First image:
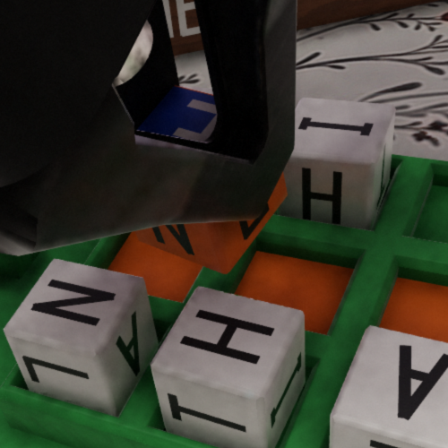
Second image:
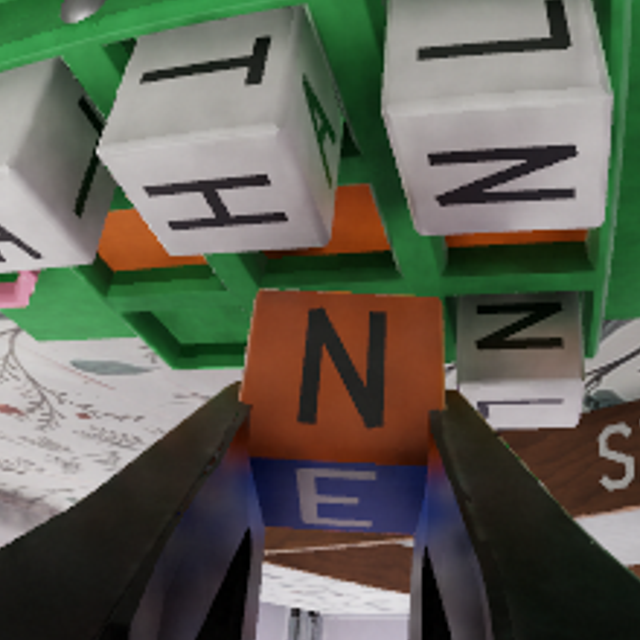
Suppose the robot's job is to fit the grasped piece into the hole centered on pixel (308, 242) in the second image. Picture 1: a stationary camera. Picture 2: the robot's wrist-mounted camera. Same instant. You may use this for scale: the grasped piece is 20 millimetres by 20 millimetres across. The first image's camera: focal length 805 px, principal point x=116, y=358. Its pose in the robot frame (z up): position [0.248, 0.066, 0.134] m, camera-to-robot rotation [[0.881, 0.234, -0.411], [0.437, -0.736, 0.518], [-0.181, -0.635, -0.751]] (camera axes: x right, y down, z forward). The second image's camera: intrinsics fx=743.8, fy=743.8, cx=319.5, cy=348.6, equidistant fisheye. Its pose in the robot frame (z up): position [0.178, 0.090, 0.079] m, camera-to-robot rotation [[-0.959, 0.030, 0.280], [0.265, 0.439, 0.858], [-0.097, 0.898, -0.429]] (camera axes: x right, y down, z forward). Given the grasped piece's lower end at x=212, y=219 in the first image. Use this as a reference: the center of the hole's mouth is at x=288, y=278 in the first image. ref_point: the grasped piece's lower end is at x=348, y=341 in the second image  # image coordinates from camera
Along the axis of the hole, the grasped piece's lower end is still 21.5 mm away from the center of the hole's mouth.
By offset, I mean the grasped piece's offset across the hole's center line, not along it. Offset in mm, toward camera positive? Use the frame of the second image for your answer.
12.5 mm

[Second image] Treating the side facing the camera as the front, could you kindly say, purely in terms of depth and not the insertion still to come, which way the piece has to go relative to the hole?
Toward the back

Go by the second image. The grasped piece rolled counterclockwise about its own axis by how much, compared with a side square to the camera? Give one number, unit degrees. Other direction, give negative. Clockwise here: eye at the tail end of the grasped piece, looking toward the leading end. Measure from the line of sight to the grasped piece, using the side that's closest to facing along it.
2

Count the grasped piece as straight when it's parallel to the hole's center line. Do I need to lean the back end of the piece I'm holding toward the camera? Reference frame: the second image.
No.

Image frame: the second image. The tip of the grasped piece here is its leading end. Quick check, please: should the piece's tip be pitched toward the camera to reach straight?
Yes

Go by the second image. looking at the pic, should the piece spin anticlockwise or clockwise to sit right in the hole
anticlockwise

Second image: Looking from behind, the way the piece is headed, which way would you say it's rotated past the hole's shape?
Clockwise.
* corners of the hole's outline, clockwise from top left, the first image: x=252, y=229, x=364, y=249, x=329, y=334, x=211, y=307
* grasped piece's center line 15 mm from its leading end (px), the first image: x=193, y=157
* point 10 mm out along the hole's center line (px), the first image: x=287, y=240
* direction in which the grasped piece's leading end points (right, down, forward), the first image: [0.30, 0.53, 0.79]
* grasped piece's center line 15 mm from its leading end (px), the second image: x=341, y=456
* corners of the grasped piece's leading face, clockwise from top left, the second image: x=255, y=282, x=443, y=290, x=425, y=390, x=269, y=383
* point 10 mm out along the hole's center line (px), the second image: x=301, y=301
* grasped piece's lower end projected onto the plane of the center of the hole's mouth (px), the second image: x=361, y=195
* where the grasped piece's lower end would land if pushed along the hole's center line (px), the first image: x=222, y=302

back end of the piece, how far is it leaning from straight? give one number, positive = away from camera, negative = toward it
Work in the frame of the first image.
-7°

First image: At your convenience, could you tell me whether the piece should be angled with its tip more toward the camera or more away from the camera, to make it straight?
Toward
